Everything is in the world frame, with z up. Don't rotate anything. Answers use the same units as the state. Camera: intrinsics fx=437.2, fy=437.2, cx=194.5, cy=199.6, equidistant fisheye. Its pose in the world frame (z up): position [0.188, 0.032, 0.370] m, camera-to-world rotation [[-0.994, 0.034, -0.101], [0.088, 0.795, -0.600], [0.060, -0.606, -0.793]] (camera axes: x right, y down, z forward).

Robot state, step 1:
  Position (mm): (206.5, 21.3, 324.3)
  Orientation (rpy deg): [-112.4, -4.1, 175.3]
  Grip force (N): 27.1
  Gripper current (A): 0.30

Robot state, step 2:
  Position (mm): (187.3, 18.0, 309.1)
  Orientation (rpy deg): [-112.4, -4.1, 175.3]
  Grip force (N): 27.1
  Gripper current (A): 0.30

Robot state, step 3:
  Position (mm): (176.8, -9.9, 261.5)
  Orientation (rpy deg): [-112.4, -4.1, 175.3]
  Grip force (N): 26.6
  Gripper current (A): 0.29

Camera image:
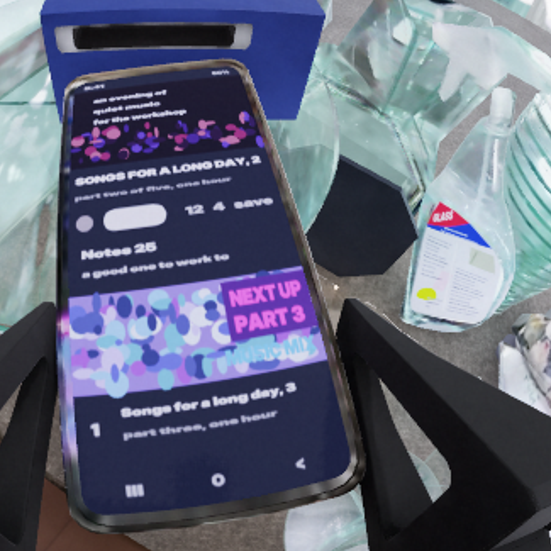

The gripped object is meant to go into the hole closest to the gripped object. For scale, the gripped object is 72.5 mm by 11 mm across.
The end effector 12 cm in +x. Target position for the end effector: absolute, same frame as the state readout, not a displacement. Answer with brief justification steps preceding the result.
Now at (176.8, -9.9, 261.5)
Move by (120.0, 0.0, 0.0)
x: 176.8 + 120.0 = 296.8
y: -9.9 + 0.0 = -9.9
z: 261.5 + 0.0 = 261.5
=> (296.8, -9.9, 261.5)
